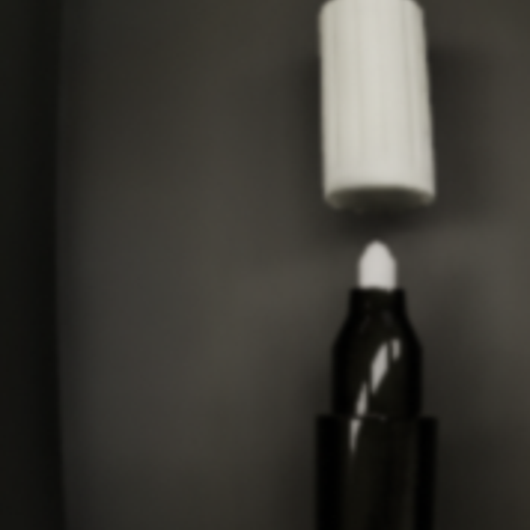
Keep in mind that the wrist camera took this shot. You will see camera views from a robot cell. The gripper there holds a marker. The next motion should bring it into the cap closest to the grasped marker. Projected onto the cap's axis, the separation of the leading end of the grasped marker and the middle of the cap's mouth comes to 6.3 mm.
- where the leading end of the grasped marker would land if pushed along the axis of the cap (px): (375, 192)
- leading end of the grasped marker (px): (377, 242)
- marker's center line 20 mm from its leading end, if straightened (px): (380, 405)

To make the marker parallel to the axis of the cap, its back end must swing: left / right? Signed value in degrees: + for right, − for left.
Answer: 1
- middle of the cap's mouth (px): (379, 200)
